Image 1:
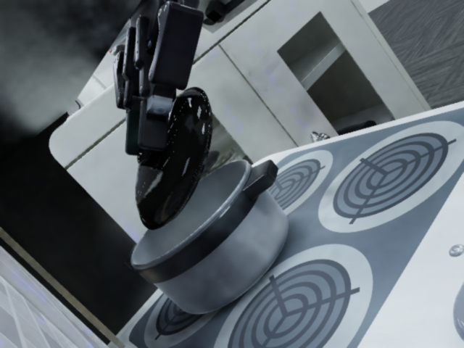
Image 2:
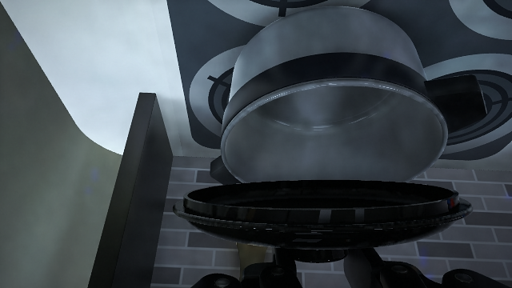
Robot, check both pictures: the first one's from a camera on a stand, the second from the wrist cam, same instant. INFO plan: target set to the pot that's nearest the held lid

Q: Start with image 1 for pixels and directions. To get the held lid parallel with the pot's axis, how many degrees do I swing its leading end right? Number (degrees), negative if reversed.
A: -28
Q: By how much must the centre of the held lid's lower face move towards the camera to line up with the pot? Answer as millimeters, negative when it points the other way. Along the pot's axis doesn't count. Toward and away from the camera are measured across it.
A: +23.7
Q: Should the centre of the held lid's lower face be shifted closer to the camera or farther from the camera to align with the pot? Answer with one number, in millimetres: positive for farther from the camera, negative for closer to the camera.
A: -23.7
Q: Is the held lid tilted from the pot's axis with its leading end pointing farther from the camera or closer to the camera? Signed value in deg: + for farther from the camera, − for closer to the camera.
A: +16
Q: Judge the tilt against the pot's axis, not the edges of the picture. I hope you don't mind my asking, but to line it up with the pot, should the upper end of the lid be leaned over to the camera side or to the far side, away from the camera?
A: Far side
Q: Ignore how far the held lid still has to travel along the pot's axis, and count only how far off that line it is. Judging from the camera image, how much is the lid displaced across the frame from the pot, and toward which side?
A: 19.8 mm toward the right
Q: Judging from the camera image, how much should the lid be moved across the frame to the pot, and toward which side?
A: 19.8 mm toward the left
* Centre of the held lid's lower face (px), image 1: (175, 158)
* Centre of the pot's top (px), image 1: (188, 209)
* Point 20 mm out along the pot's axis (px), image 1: (171, 191)
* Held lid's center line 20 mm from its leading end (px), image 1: (154, 151)
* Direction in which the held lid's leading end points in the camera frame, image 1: [0.82, 0.29, 0.49]
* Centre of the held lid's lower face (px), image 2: (313, 189)
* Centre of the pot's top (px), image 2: (329, 157)
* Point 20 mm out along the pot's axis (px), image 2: (332, 189)
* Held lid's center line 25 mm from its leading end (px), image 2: (315, 245)
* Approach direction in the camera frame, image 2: [0.03, -0.84, 0.55]
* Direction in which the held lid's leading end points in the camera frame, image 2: [-0.03, -1.00, 0.02]
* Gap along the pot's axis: 33.7 mm
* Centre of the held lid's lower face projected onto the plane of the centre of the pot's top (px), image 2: (309, 128)
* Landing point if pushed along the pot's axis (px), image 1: (201, 188)
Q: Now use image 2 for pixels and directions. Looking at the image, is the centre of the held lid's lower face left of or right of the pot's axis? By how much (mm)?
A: Left, 9.0 mm
